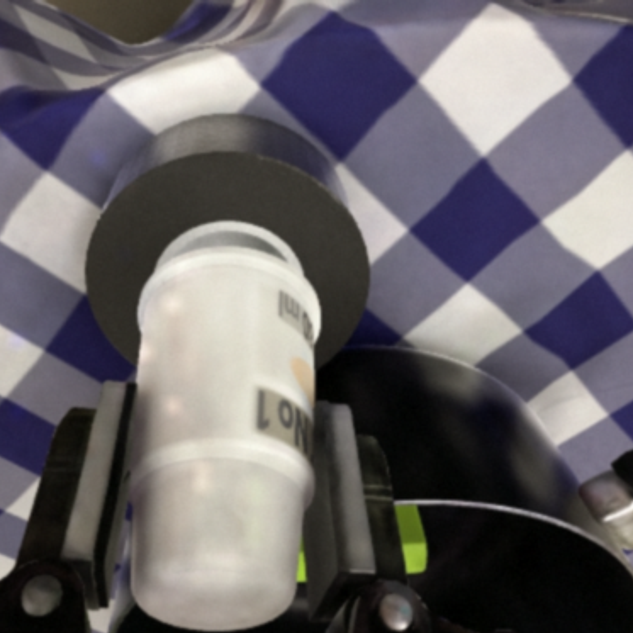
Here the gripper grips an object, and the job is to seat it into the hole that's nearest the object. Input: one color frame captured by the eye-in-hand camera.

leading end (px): [230, 315]
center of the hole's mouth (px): [229, 291]
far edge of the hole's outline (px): [228, 344]
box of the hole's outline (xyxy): [162, 231, 294, 343]
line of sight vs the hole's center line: 32°
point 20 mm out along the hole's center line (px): [228, 321]
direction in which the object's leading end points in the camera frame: [0.00, -0.71, 0.70]
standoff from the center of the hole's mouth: 67 mm
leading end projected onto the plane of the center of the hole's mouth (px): [231, 207]
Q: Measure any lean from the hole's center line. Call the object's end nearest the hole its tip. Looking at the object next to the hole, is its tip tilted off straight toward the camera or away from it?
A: Its tip is tilted off toward the camera.
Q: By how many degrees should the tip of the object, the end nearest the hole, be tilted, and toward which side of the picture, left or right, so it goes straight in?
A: 2° to the left
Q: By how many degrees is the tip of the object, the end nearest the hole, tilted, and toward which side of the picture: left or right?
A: 2° to the right
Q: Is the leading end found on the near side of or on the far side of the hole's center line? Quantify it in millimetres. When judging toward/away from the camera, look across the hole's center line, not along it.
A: 34 mm to the near side
